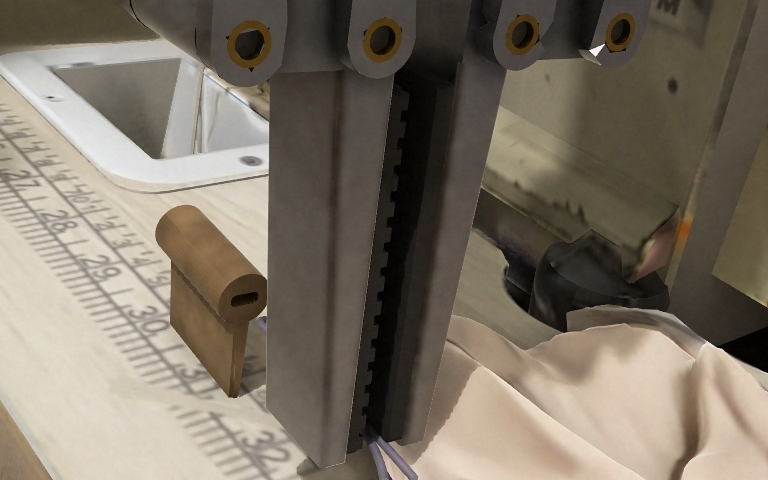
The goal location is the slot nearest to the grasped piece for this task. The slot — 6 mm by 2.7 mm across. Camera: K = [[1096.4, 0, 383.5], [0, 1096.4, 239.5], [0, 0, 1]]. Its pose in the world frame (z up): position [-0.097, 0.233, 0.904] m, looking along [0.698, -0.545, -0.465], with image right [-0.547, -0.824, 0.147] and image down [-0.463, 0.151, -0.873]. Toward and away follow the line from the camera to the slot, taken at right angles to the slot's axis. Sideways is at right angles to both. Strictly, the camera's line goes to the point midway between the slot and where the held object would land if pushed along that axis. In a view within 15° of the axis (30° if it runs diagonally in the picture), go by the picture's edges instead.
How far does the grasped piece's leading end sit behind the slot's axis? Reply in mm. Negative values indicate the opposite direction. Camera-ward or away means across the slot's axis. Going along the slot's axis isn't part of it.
2
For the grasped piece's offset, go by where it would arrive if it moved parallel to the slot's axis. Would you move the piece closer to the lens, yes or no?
Yes
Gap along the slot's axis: 5 mm
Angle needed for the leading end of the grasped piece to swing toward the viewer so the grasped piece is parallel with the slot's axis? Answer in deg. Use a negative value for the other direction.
-1
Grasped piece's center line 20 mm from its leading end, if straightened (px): (314, 374)
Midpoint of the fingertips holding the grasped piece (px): (344, 408)
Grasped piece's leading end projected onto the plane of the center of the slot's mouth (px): (250, 303)
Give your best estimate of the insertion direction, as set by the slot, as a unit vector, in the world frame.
[1.00, 0.00, 0.00]
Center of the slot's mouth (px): (244, 299)
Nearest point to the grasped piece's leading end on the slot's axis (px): (257, 313)
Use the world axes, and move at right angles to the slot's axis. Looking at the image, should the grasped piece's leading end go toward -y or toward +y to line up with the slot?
+y
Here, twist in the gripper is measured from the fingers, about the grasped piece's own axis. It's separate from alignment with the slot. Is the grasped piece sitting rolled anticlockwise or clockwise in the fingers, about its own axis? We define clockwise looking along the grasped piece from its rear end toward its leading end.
Clockwise
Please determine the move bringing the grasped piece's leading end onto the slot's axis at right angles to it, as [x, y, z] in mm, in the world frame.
[0.0, 1.3, 1.3]
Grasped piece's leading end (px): (262, 317)
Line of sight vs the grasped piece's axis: 45 deg
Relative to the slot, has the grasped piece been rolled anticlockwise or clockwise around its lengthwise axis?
Clockwise
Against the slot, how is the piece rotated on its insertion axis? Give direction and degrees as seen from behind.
Clockwise 8°
